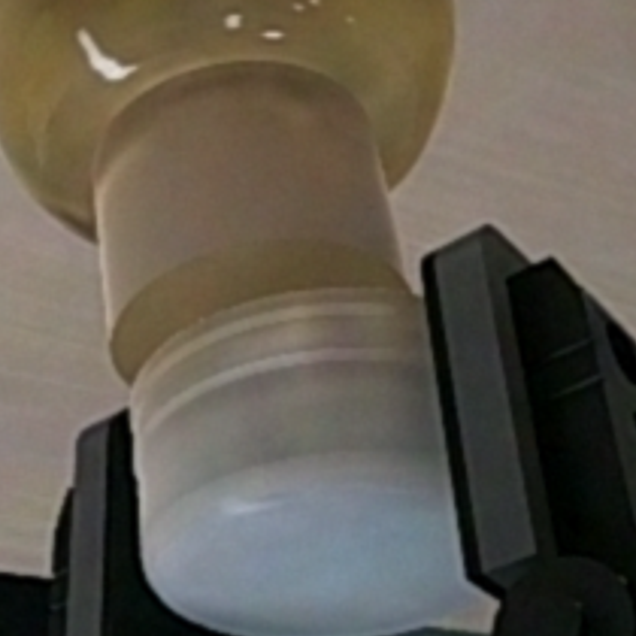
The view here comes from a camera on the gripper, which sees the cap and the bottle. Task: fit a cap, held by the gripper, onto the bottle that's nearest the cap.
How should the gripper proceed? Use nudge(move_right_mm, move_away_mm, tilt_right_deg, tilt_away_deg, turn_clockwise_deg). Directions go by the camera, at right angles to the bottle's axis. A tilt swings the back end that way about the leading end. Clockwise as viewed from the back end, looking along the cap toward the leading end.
nudge(-5.0, 3.3, 4, 0, 0)
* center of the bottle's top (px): (263, 336)
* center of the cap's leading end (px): (319, 397)
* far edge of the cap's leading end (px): (333, 485)
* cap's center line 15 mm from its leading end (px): (333, 522)
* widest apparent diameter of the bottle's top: 309 px
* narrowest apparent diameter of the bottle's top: 172 px
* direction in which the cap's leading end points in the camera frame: [-0.05, -0.85, 0.53]
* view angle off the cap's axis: 59 deg
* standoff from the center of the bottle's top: 11.5 mm
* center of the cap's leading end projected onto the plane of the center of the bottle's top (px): (303, 311)
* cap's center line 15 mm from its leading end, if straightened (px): (343, 521)
